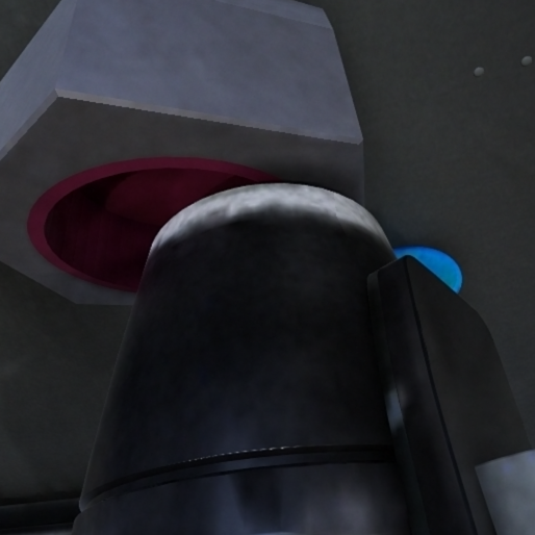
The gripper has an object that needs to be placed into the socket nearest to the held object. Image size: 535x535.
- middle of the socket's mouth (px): (182, 244)
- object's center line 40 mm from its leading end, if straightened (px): (290, 484)
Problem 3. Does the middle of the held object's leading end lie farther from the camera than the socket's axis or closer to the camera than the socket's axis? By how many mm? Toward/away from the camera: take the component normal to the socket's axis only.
closer, 4.3 mm
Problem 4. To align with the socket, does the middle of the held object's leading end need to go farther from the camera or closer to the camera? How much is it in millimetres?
farther, 4.3 mm
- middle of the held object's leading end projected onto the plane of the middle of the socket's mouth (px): (265, 231)
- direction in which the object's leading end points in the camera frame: [-0.05, -0.73, 0.68]
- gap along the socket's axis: 8.1 mm
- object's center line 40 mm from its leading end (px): (284, 480)
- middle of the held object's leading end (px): (268, 264)
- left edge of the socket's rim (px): (51, 250)
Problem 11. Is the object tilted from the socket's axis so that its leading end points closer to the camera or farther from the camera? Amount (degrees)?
farther, 10.3°
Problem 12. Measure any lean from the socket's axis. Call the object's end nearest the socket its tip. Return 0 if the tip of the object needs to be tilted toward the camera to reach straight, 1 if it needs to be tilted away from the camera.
0
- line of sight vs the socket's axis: 62.5°
